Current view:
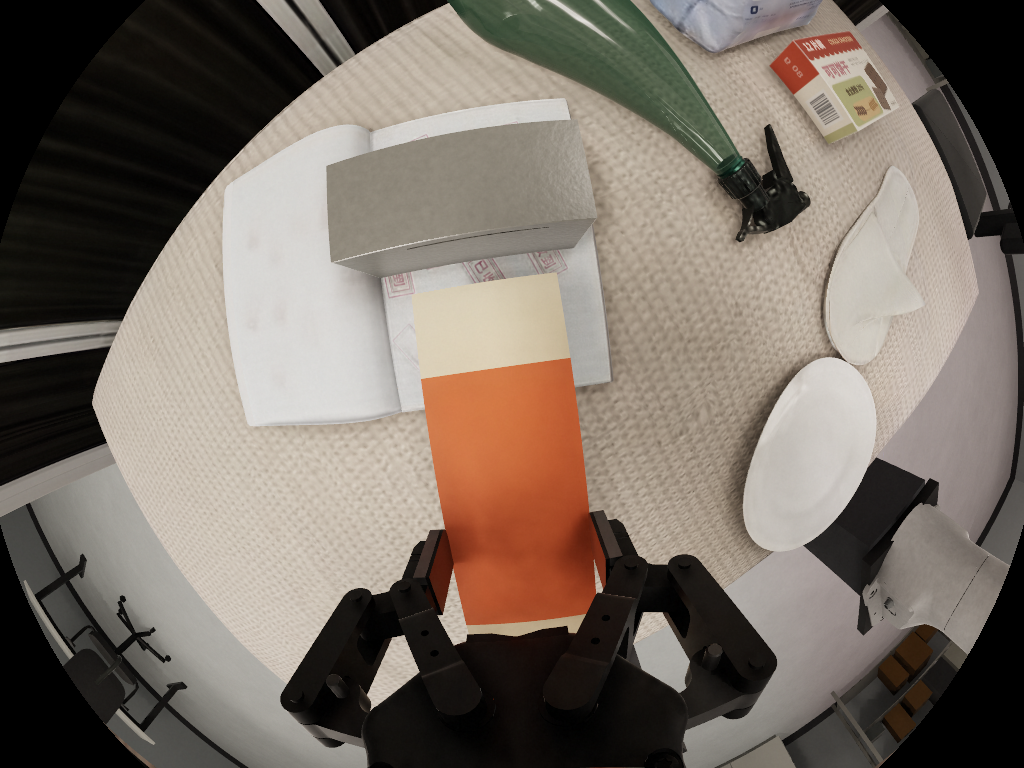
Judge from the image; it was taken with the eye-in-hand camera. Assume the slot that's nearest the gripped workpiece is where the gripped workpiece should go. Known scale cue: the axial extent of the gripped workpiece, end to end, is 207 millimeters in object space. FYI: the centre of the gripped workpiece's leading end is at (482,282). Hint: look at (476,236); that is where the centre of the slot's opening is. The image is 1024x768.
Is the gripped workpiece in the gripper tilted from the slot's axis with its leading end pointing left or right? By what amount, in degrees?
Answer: 0 degrees

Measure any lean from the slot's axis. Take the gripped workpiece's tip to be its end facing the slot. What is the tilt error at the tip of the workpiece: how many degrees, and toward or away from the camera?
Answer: 10° away from the camera

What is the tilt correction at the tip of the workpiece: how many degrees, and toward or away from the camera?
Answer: 10° toward the camera

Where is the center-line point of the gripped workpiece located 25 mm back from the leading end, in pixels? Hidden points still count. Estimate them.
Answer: (489,335)

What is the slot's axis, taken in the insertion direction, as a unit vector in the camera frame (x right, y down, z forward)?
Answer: [-0.13, -0.98, -0.16]

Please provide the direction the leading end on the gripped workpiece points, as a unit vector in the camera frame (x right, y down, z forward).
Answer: [-0.14, -0.99, 0.01]

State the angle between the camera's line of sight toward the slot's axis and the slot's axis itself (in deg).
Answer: 75

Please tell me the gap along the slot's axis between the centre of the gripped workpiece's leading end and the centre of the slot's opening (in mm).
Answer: 23

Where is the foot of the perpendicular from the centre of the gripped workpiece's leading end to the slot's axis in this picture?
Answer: (482,283)

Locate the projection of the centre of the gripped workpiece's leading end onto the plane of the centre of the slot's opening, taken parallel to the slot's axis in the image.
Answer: (476,233)

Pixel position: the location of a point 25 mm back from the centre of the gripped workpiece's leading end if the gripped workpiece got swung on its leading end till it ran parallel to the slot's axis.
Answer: (490,336)
